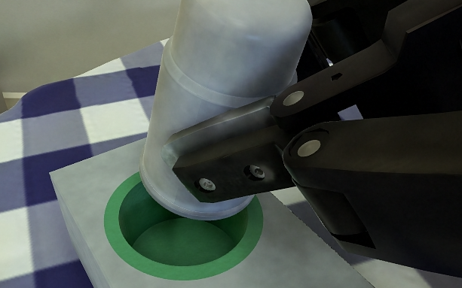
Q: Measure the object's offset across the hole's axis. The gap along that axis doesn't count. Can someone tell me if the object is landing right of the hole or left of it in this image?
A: It's landing right of it.
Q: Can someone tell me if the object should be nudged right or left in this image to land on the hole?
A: It should be nudged left.
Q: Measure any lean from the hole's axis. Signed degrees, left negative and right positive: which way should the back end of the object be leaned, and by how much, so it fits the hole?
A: -10°
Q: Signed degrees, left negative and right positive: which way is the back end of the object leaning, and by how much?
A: +10°
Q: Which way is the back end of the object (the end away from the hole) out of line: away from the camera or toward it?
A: Toward it
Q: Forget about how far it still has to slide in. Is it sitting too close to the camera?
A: No
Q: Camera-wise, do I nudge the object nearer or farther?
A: nearer
